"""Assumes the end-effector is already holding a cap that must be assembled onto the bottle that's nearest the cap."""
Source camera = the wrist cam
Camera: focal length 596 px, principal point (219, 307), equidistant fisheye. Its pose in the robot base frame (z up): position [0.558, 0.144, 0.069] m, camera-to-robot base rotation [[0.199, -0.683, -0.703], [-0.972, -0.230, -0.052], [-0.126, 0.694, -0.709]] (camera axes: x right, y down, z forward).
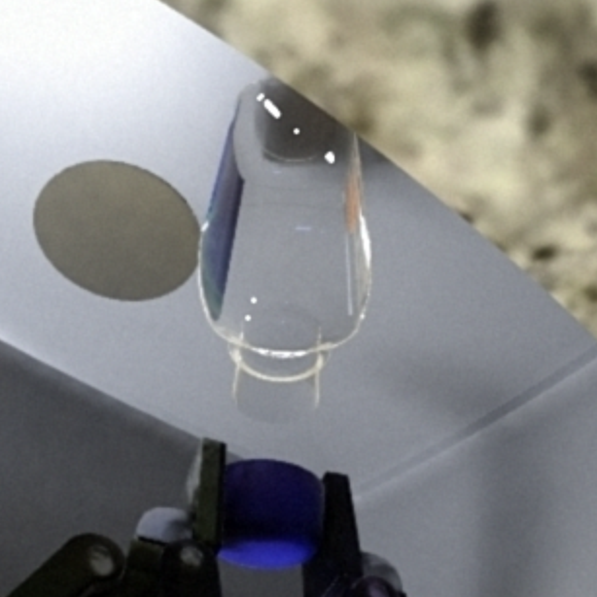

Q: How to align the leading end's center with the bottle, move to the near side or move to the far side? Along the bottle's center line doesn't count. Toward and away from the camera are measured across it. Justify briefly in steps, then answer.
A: Leading end at (267, 487), bottle at (279, 352)
Gap along the axis ≈ 46.8 mm
Pushed straight on, it lands at (278, 357)
Its miss has a component of 5.2 px to the far side
Scale that way ≈ 2.08 px/mm
Offset = 5.2 / 2.08 = 2.5 mm
=> near side
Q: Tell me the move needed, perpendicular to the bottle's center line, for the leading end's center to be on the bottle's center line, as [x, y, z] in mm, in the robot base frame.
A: [2.4, 0.6, 0.0]
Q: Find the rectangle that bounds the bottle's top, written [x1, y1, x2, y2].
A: [232, 319, 326, 382]
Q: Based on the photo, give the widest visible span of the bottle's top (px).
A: 94 px
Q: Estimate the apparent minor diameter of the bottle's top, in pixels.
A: 62 px
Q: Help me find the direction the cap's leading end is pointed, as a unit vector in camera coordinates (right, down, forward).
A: [0.13, -0.69, 0.71]
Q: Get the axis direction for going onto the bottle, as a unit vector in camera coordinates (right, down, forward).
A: [0.13, -0.69, 0.71]
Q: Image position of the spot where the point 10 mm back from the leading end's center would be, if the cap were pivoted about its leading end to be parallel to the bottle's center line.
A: (264, 519)
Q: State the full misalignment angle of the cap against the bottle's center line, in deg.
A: 0°
